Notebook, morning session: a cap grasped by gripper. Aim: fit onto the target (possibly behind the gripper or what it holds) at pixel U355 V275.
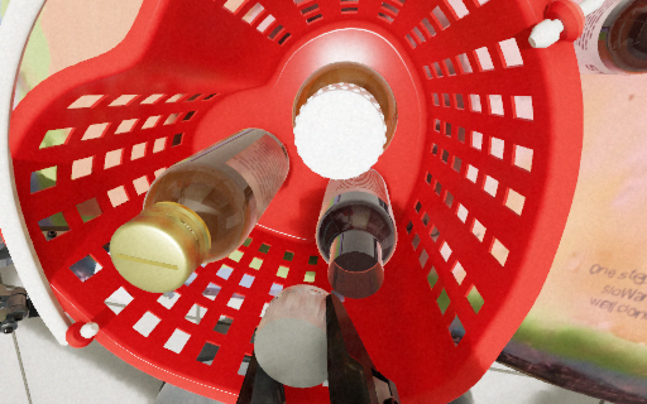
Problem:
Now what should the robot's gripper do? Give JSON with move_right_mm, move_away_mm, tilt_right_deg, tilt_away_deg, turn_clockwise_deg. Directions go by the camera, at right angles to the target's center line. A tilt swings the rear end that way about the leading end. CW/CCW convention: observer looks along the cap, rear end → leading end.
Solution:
{"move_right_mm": 18.6, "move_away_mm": -13.4, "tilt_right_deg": 4, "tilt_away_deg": 4, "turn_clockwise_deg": 0}
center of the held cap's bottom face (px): (306, 317)
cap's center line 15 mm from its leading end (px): (298, 342)
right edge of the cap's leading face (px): (344, 323)
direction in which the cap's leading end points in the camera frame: [0.16, -0.30, 0.94]
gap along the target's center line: 14.2 mm
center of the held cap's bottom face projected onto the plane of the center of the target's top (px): (311, 295)
